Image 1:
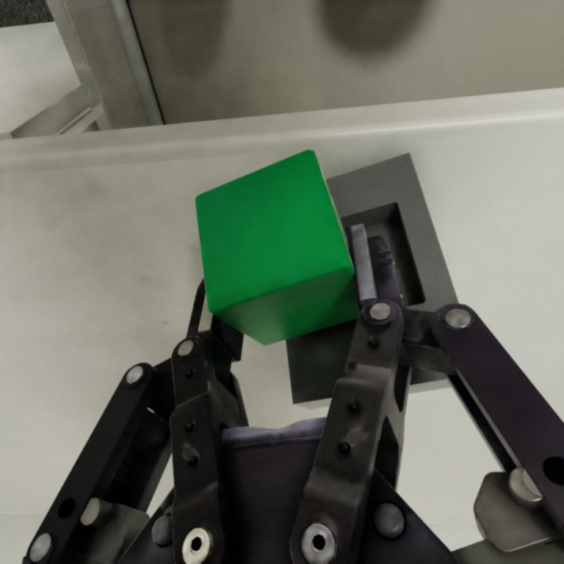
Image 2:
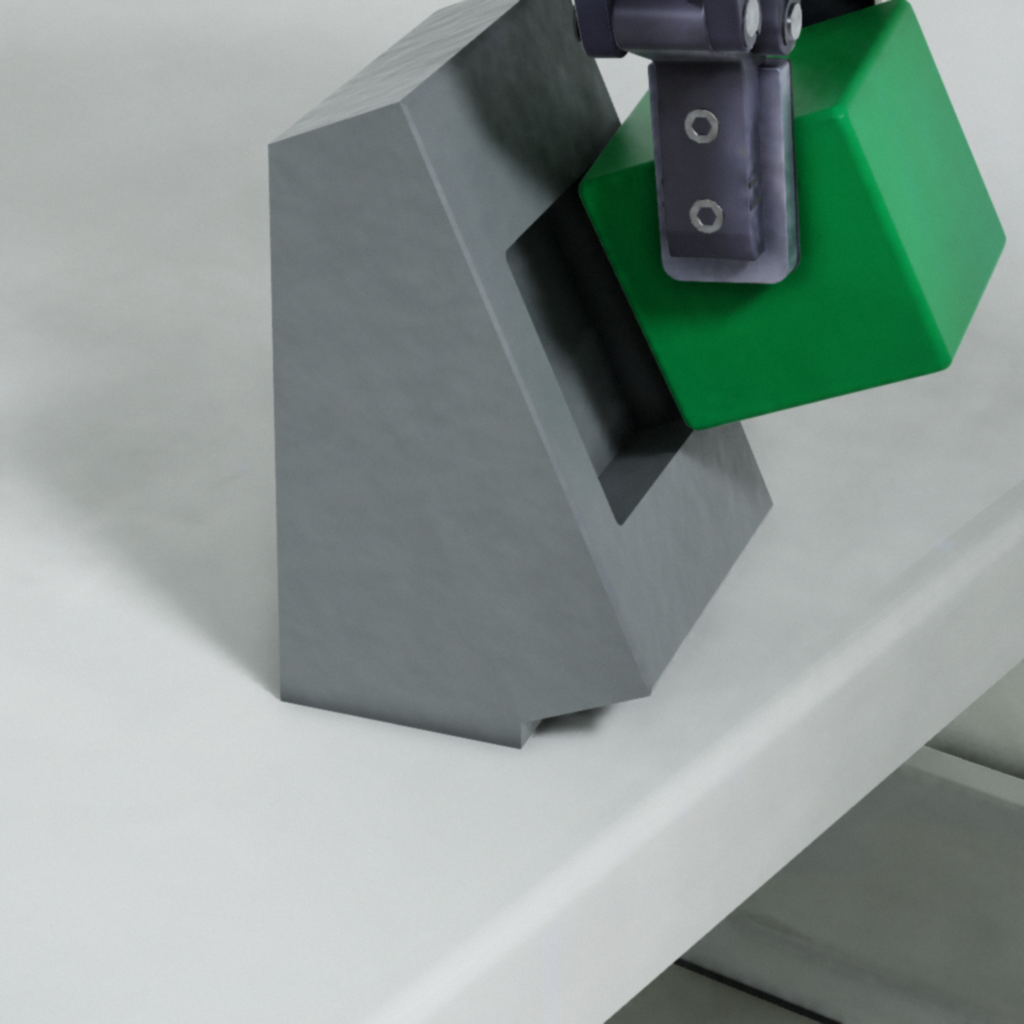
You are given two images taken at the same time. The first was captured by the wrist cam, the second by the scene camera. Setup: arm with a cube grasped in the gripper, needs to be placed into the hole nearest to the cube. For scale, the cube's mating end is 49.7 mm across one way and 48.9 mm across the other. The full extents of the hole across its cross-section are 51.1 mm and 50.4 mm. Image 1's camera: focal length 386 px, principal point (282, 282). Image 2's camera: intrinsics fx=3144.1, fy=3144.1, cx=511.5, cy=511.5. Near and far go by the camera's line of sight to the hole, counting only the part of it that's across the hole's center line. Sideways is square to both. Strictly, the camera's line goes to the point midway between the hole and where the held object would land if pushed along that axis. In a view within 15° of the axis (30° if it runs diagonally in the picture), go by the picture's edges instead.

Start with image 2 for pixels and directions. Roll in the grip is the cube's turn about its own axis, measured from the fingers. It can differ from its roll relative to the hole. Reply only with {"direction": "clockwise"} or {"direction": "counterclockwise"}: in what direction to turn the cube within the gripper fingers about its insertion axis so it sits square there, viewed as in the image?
{"direction": "clockwise"}
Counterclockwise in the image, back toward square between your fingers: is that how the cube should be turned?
No
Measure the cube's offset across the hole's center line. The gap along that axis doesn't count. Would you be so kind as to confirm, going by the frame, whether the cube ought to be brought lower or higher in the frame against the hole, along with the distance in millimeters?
Lower, 11 mm
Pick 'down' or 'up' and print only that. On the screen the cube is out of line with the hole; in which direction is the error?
up
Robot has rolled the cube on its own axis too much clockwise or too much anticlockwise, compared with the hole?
anticlockwise
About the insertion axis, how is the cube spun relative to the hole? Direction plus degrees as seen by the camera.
CCW 5.5°
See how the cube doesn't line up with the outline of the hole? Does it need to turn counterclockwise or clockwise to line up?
clockwise
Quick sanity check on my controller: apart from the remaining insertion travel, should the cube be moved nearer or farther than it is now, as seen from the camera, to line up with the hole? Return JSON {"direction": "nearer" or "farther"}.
{"direction": "nearer"}
